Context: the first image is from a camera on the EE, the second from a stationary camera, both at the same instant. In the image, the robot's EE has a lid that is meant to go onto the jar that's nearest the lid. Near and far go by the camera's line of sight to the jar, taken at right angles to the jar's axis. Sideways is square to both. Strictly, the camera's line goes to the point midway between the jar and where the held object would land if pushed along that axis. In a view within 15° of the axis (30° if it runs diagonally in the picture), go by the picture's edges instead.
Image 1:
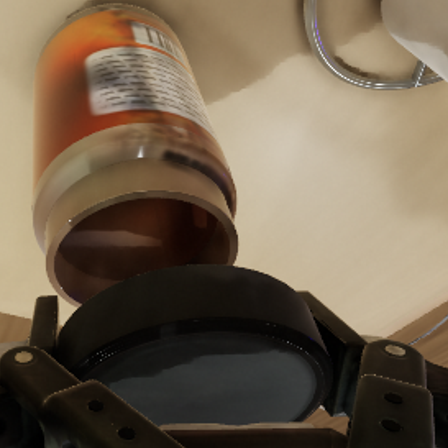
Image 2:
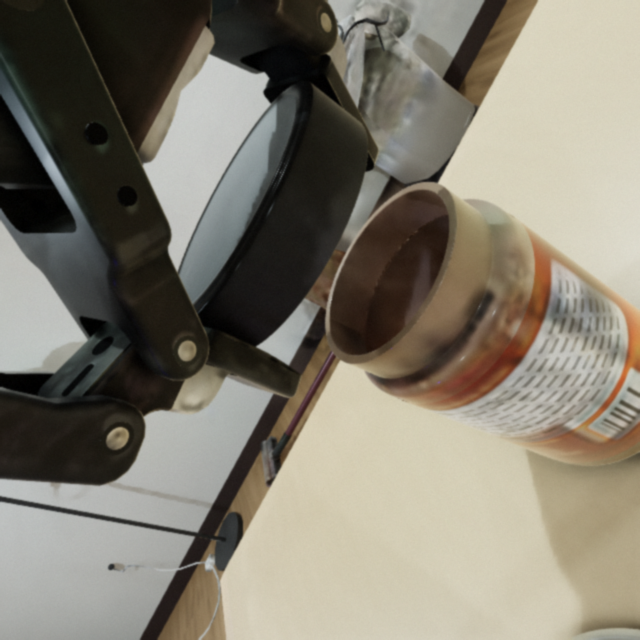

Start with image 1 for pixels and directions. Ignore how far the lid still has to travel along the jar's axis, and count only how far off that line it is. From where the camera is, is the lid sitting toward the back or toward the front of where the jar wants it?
front

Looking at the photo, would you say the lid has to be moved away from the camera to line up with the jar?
Yes

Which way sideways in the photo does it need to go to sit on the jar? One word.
left

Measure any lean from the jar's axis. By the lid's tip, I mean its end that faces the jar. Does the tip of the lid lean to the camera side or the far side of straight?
It leans to the far side, by 4°.

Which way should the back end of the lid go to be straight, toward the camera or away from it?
Away from the camera, by 4°.

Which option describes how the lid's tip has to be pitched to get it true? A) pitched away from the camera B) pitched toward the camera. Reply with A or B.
B
